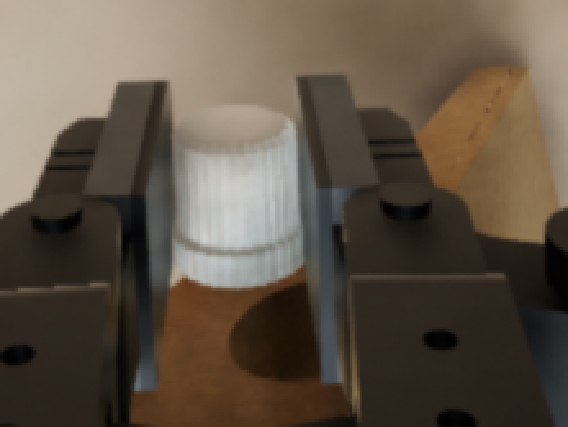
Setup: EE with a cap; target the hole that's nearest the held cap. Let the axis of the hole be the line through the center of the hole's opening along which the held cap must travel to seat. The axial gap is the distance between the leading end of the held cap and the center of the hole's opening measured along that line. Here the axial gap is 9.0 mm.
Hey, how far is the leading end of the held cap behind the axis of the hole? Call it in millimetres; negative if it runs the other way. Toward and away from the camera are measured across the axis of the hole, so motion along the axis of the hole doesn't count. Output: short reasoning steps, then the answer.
Leading end at [239, 256], hole at [311, 325]
Gap along the axis ≈ 9.0 mm
Pushed straight in, it lands at [256, 318]
Its miss has a component of 22.2 px away from the viewer
Scale that way ≈ 4.12 px/mm
Offset = 22.2 / 4.12 = 5.4 mm
Answer: +5.4
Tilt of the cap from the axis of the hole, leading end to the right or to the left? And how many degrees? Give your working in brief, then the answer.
Leading end at [239, 256]
10 mm back along its center line: [236, 183]
If it were straight, that would be at [220, 186]
The difference has a component of 16.3 px to the right
At about 7.74 px/mm, that's 16.3 / 7.74 = 2.1 mm
Its tail end leans asin(2.1 / 10) = 12° that way, so its leading end points to the left
Answer: 12° left
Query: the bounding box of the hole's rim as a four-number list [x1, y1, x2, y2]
[228, 277, 395, 380]
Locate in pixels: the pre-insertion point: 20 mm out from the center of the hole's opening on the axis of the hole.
[273, 181]
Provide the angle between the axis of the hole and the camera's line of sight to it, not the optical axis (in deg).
60
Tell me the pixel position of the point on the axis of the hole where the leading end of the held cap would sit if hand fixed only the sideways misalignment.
[294, 261]
